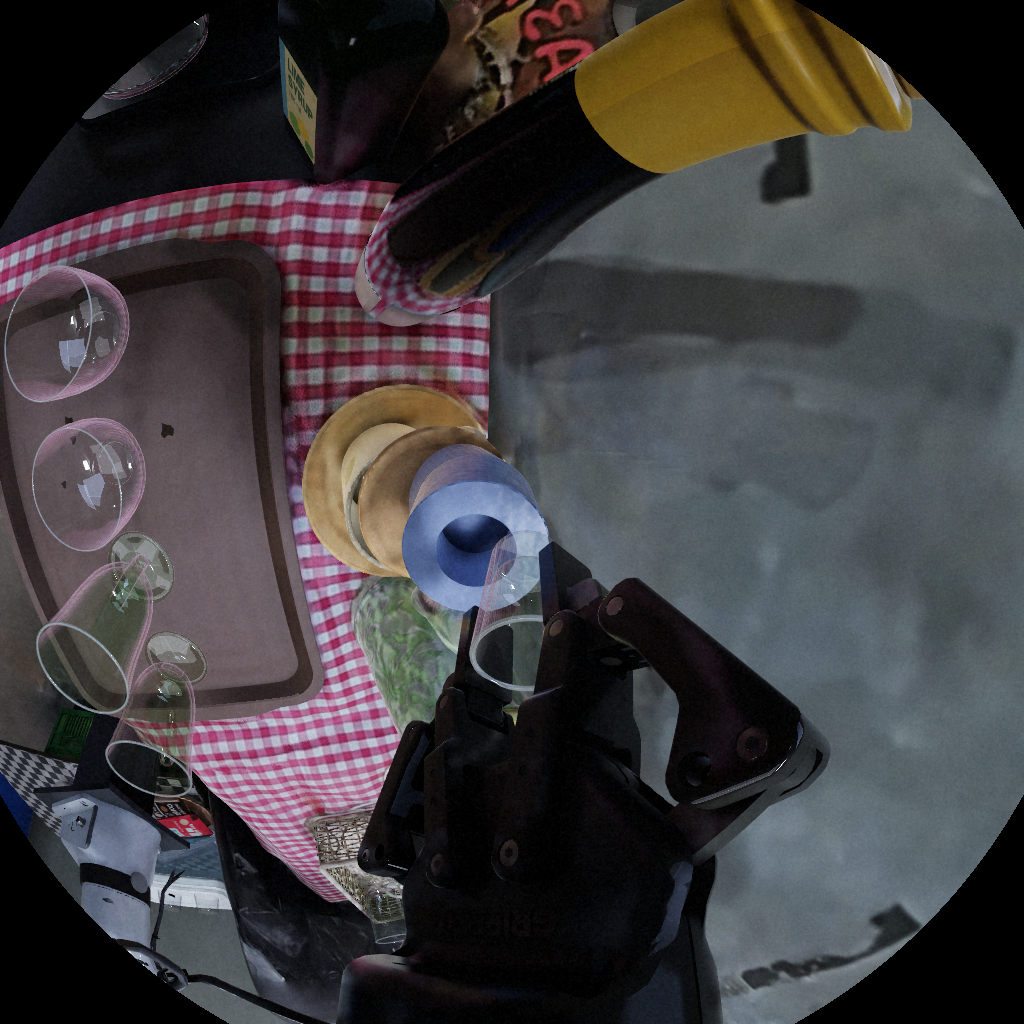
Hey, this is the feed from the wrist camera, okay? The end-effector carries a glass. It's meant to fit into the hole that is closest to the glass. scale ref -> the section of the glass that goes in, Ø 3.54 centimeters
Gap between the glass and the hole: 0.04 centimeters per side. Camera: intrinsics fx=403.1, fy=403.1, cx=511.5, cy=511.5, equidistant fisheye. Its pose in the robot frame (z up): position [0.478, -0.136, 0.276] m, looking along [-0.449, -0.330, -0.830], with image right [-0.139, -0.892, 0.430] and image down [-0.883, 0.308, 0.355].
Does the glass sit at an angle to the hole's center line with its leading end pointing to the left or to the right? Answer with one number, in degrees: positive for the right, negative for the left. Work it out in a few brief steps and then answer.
Leading end at (526, 557)
50 mm back along its center line: (527, 644)
If it were straight, that would be at (544, 629)
The difference has a component of 17.5 px to the left
At about 3.01 px/mm, that's 17.5 / 3.01 = 5.8 mm
Its rear end leans asin(5.8 / 50) = 7° that way, so its leading end points to the right
Answer: 7
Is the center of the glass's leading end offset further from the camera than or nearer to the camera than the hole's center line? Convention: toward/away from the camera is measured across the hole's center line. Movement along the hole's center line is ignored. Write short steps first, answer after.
Leading end at (526, 557), hole at (476, 552)
Gap along the axis ≈ 5.2 mm
Pushed straight in, it lands at (524, 552)
Its miss has a component of 6.6 px further from the camera
Scale that way ≈ 2.0 px/mm
Offset = 6.6 / 2.0 = 3.3 mm
Answer: Further
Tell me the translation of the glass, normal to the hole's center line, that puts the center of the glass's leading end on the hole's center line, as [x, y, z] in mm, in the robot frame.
[4.1, 19.8, -7.5]
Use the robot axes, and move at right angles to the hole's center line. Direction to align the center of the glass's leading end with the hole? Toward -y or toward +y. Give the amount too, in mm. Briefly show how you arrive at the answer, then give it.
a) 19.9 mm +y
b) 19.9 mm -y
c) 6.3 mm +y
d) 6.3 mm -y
Move to the right ≈ -21.4 mm, along [-0.04, -0.94, 0.34]
Move further from the camera ≈ -3.3 mm, along [-1.00, 0.06, 0.06]
y: -21.4 × -0.94 + -3.3 × 0.06 = 19.9 mm
Answer: a
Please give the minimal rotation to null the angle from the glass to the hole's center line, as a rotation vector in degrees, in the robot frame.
[7, 7, -3]
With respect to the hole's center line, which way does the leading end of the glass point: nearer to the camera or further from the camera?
Nearer
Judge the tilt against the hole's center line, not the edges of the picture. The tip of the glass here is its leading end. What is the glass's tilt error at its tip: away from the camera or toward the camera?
The tip is off by 7° toward the camera.
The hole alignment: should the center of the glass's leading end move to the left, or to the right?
Left
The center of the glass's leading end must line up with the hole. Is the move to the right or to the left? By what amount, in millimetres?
Left, 21.4 mm
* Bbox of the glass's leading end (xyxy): [491, 528, 560, 583]
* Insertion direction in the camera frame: [-0.09, -0.37, 0.93]
